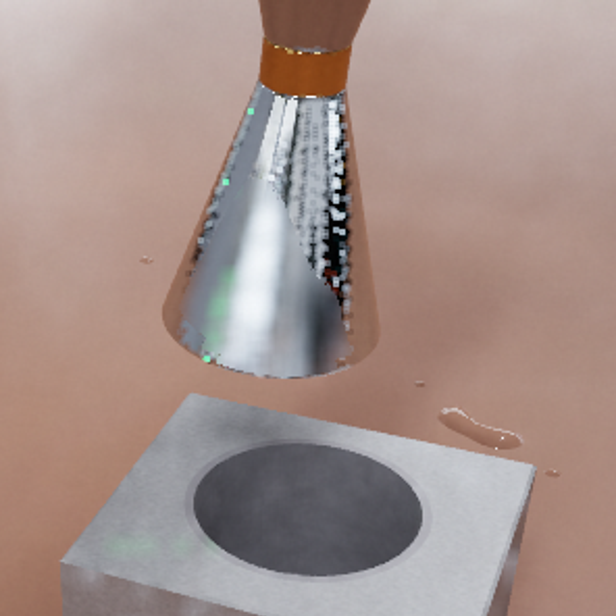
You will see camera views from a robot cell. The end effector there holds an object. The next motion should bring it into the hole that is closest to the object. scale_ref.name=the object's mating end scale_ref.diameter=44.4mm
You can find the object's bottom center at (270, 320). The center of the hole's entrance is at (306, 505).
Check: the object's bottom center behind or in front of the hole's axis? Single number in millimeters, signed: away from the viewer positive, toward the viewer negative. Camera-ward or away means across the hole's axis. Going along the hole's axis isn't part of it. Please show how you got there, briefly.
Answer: Bottom at (270, 320), hole at (306, 505)
Gap along the axis ≈ 28.1 mm
Pushed straight in, it lands at (263, 436)
Its miss has a component of 65.8 px away from the viewer
Scale that way ≈ 2.69 px/mm
Offset = 65.8 / 2.69 = 24.5 mm
Final answer: 24.5
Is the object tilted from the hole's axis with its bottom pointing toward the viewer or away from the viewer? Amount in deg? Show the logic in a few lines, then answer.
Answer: If it were straight, the object would be seen about 62° from end-on
It's seen about 60° from end-on
Its top leans 62 - 60 = 2° toward the viewer, so its bottom points away from the viewer
Final answer: away, 2 deg
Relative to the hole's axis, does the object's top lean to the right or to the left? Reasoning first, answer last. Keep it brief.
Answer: Bottom at (270, 320)
50 mm back along its center line: (302, 79)
If it were straight, that would be at (284, 75)
The difference has a component of 18.4 px to the right
At about 5.56 px/mm, that's 18.4 / 5.56 = 3.3 mm
Its top leans asin(3.3 / 50) = 4° that way, so its bottom points to the left
Final answer: right
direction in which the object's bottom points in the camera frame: [-0.04, 0.79, 0.62]
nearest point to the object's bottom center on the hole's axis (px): (316, 384)
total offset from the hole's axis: 26.4 mm
